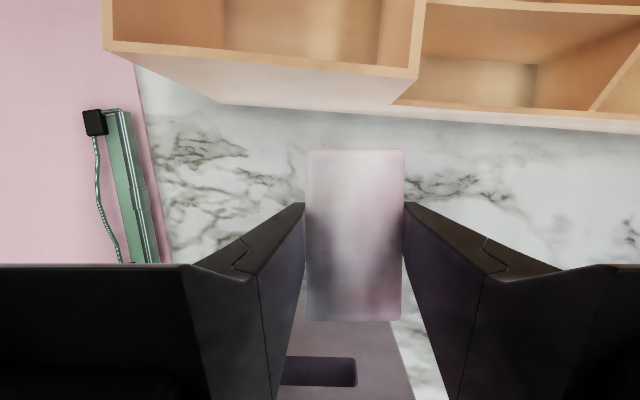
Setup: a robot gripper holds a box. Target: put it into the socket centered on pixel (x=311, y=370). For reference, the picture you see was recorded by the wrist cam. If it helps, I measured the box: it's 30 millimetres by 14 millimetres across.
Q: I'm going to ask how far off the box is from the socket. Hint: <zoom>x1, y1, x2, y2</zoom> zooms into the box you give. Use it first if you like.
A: <zoom>210, 50, 560, 400</zoom>
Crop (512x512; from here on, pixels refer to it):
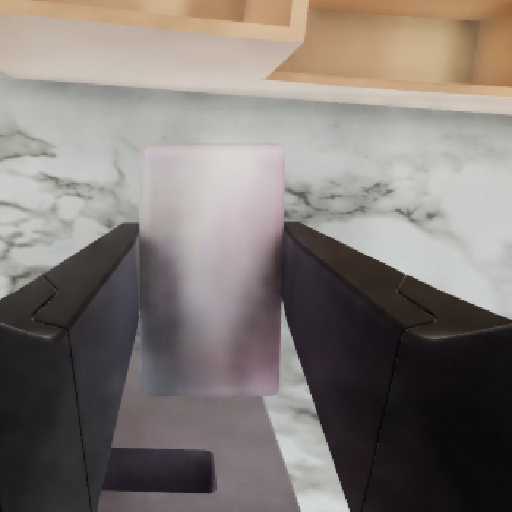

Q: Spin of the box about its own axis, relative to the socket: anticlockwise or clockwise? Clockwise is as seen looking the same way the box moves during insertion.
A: anticlockwise

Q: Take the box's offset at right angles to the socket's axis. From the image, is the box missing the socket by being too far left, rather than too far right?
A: No

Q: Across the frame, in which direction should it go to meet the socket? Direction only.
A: left

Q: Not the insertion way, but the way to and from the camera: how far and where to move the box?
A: 5.2 mm farther from the camera

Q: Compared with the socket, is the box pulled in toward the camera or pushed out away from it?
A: Pulled in

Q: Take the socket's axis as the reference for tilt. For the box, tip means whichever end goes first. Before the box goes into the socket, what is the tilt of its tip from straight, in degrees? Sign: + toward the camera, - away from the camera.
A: +2°

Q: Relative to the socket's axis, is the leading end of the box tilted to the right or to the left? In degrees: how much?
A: 0°

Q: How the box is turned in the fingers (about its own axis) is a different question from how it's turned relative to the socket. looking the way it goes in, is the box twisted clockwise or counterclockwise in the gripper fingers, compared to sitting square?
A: counterclockwise

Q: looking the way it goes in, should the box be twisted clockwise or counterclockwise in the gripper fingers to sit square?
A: clockwise
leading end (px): (207, 385)
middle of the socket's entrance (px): (148, 468)
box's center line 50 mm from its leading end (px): (209, 163)
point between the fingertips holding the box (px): (202, 245)
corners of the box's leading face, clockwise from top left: (142, 373), (266, 372), (281, 399), (140, 400)
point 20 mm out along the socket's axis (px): (148, 391)
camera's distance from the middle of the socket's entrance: 13.6 cm
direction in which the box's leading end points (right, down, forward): [0.00, 0.99, 0.10]
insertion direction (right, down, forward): [0.00, 0.99, 0.14]
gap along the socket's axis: 24.4 mm
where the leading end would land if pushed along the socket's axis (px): (206, 484)
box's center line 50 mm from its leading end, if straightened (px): (211, 163)
